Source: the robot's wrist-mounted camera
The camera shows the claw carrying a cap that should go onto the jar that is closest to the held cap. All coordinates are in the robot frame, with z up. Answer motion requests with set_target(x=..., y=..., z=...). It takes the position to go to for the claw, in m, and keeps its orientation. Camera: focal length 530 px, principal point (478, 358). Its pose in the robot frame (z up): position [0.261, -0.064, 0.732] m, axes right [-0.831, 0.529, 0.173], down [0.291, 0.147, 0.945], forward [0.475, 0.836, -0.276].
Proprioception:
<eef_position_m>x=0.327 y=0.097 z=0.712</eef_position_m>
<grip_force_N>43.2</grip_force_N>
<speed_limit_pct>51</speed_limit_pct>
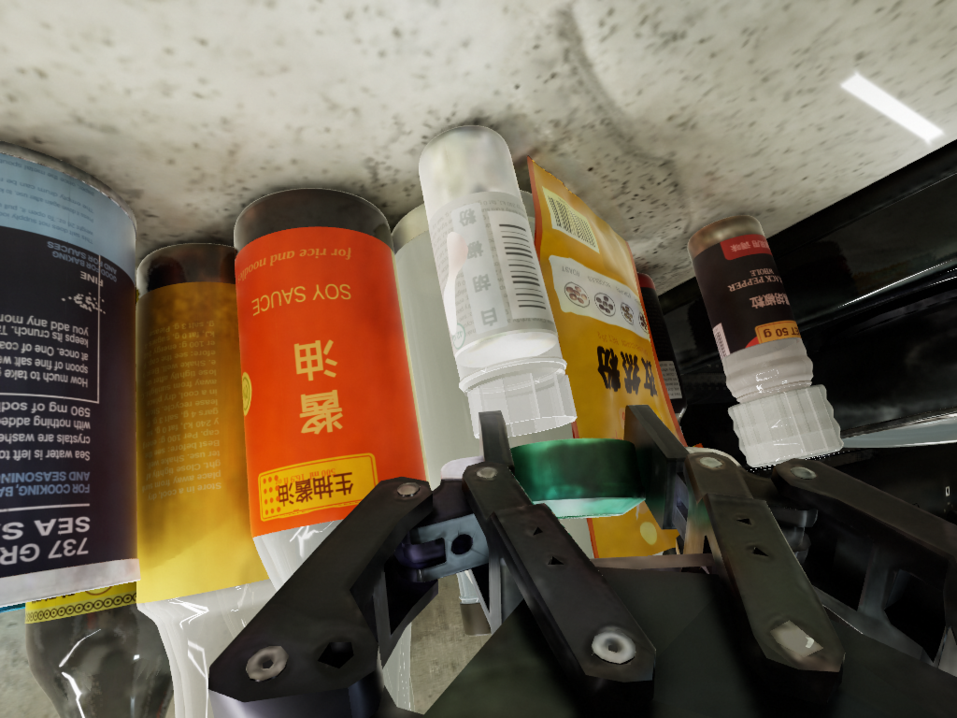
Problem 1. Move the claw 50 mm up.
set_target(x=0.327, y=0.097, z=0.762)
